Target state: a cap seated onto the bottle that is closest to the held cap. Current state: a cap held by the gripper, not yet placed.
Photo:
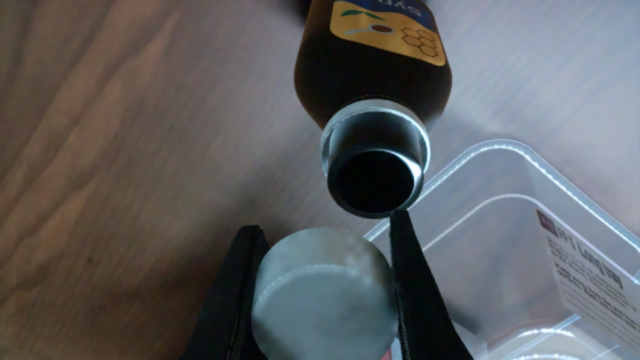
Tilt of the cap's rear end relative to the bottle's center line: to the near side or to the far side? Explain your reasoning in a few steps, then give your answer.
If it were straight, the cap would be seen about 46° from end-on
It's seen about 36° from end-on
Its rear end leans 46 - 36 = 10° to the near side, so its leading end points to the far side
Answer: Near side
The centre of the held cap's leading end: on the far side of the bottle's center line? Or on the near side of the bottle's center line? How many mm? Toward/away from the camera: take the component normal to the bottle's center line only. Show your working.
Leading end at (324, 286), bottle at (375, 183)
Gap along the axis ≈ 29.1 mm
Pushed straight on, it lands at (330, 205)
Its miss has a component of 23.8 px to the far side
Scale that way ≈ 3.08 px/mm
Offset = 23.8 / 3.08 = 7.7 mm
Answer: 7.7 mm to the far side
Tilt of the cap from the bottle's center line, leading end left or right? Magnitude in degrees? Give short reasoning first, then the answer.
Leading end at (324, 286)
10 mm back along its center line: (324, 314)
If it were straight, that would be at (322, 321)
The difference has a component of 2.6 px right
At about 4.8 px/mm, that's 2.6 / 4.8 = 0.5 mm
Its rear end leans asin(0.5 / 10) = 3° that way, so its leading end points left
Answer: 3° left
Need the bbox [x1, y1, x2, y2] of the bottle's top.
[326, 141, 423, 220]
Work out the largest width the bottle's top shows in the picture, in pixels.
98
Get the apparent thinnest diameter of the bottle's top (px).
78
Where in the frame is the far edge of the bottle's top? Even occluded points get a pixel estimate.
(373, 221)
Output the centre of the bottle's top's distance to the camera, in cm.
14.9 cm
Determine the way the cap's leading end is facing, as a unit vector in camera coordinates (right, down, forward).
[0.01, -0.43, 0.90]
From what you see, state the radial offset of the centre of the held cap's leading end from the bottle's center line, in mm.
13.8
